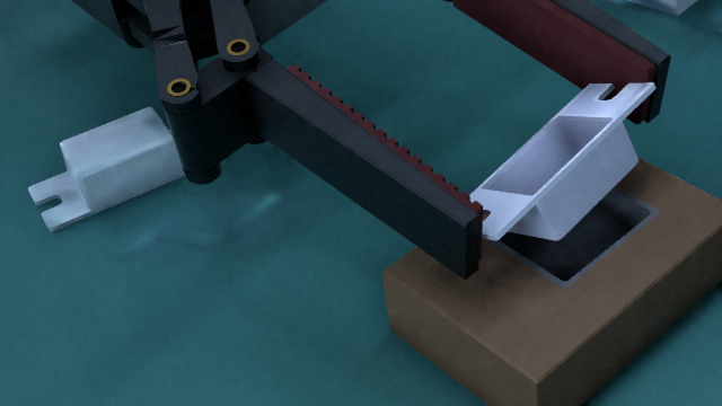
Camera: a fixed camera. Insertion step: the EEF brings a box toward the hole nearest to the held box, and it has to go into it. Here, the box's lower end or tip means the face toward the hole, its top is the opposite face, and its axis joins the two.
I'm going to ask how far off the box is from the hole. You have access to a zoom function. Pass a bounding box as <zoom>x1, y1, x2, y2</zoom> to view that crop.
<zoom>430, 90, 690, 350</zoom>
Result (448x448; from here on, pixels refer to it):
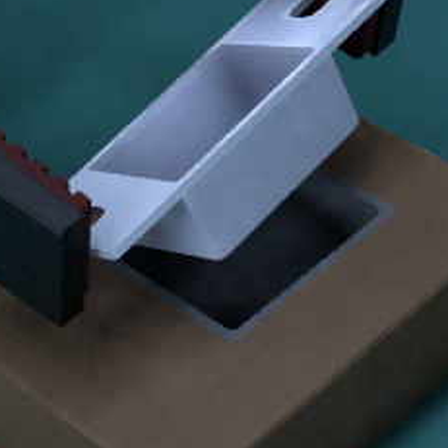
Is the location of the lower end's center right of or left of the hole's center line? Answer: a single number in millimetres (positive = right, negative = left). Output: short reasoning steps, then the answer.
Lower end at [243, 185], hole at [245, 231]
Gap along the axis ≈ 9.1 mm
Pushed straight in, it lands at [242, 229]
Its miss has a component of 3.0 px left
Scale that way ≈ 6.6 px/mm
Offset = 3.0 / 6.6 = 0.5 mm
=> -0.5
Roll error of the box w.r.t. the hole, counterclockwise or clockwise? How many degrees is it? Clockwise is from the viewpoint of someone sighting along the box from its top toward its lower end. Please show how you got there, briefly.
Across its lower end, its midline runs from [172, 255] to [311, 119]
Matched to the hole, that would run from [174, 255] to [310, 118]
So it's rolled about 1° clockwise
=> Clockwise, 1°
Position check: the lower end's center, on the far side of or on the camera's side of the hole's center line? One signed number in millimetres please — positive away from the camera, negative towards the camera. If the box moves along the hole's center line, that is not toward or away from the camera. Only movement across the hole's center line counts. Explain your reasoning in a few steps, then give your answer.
Lower end at [243, 185], hole at [245, 231]
Gap along the axis ≈ 9.1 mm
Pushed straight in, it lands at [242, 229]
Its miss has a component of 2.0 px away from the camera
Scale that way ≈ 4.47 px/mm
Offset = 2.0 / 4.47 = 0.4 mm
=> 0.4
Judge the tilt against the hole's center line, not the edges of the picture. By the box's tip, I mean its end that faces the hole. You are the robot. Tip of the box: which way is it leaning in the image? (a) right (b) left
a
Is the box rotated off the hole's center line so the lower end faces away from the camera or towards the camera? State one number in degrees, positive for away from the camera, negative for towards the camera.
-11
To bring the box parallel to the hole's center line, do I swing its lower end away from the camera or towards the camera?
Away
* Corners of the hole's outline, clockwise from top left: [107, 252], [257, 140], [383, 211], [232, 332]
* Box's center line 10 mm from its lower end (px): [213, 133]
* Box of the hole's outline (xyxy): [107, 140, 383, 332]
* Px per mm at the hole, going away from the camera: 4.5
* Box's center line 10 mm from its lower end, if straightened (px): [244, 135]
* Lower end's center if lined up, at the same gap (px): [246, 187]
